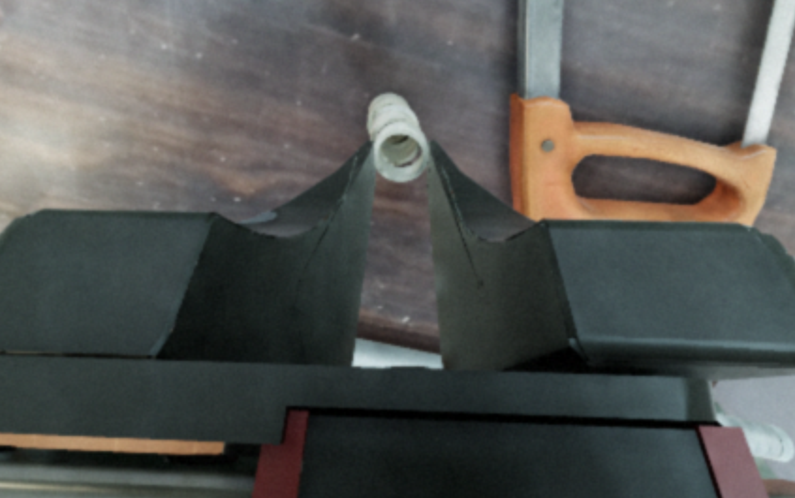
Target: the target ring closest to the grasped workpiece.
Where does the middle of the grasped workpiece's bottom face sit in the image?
(401, 147)

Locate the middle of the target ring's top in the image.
(396, 141)

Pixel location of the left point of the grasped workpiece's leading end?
(374, 149)

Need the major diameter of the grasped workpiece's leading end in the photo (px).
53

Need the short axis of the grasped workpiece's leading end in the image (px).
50

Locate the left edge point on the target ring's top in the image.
(370, 144)

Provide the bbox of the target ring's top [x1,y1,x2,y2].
[370, 117, 421, 164]

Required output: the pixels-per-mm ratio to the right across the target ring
2.4

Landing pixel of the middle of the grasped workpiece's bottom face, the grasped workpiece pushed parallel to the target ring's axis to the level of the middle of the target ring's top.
(400, 142)

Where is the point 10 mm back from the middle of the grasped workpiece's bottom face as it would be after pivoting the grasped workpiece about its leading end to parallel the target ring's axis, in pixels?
(402, 157)
